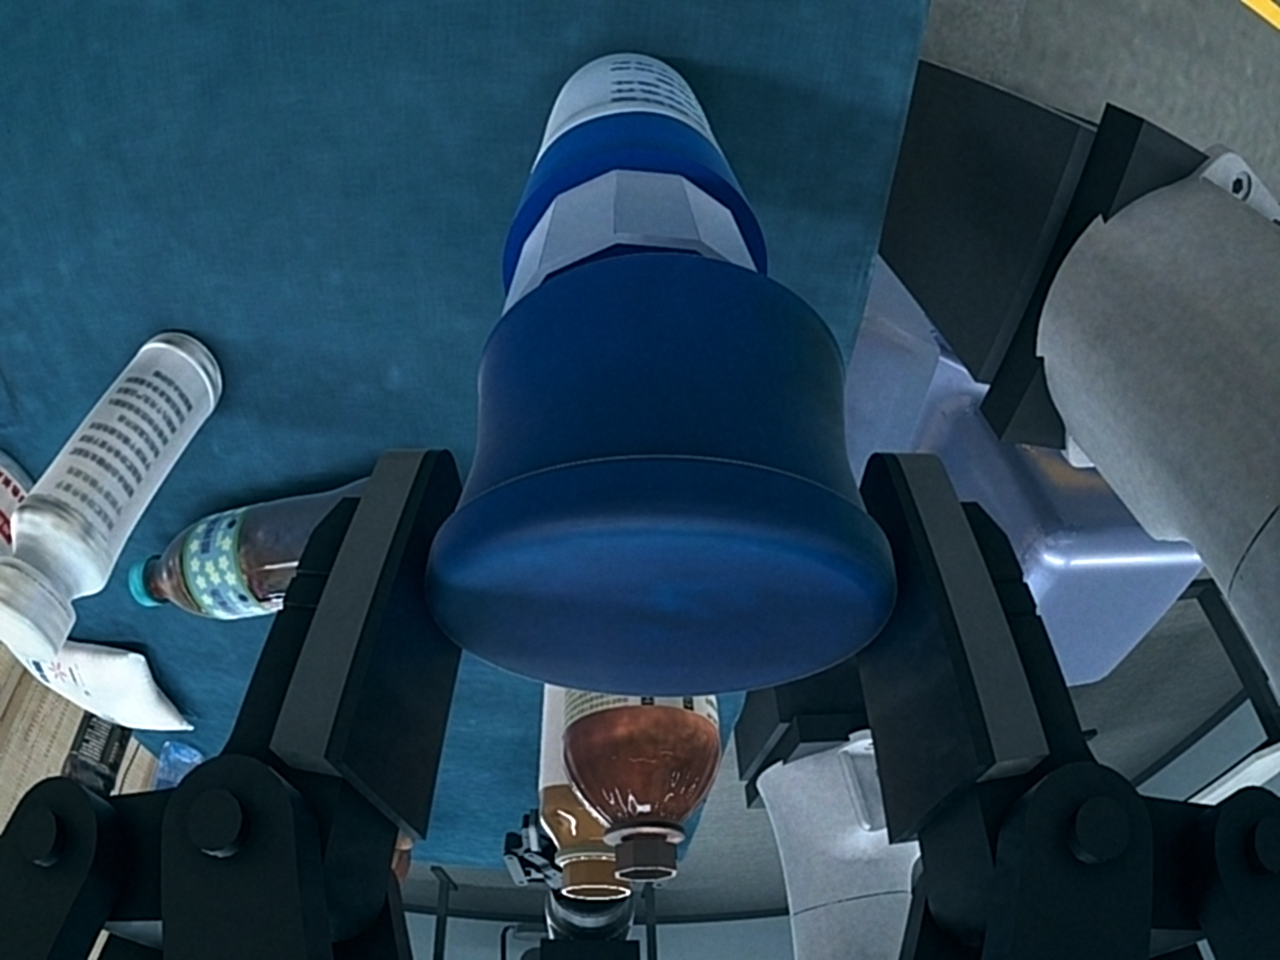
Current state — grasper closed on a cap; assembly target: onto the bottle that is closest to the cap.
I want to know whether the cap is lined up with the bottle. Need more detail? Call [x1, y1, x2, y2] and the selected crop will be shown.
[300, 0, 990, 690]
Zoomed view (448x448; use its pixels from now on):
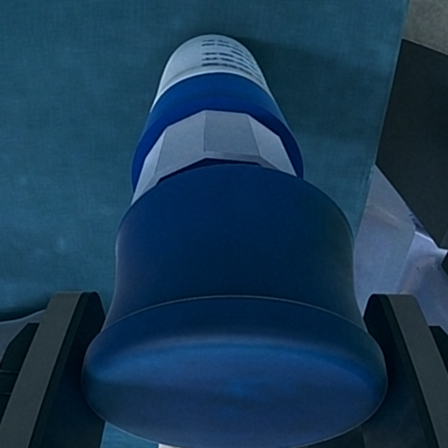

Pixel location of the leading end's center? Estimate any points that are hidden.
(234, 258)

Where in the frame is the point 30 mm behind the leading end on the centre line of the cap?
(234, 403)

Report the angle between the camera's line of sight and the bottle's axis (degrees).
33.0°

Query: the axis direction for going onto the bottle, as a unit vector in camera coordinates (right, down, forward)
[-0.03, -0.68, 0.73]

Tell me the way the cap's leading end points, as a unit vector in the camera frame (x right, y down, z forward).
[0.02, -0.83, 0.56]

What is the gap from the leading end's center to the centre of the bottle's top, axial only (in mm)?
6.8 mm

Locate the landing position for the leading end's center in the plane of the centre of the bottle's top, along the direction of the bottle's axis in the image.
(232, 240)

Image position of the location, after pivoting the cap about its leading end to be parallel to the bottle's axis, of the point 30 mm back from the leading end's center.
(245, 380)

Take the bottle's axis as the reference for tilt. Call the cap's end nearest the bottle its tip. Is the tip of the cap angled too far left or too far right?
Too far right

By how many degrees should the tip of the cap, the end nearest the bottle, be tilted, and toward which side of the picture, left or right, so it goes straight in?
3.9° to the left

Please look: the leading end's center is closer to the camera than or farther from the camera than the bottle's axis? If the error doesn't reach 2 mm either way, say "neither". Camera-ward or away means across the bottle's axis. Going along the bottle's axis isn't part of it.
neither

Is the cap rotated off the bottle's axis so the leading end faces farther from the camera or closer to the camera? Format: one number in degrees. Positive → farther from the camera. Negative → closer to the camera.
-13.1

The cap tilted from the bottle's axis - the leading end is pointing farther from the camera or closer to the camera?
closer
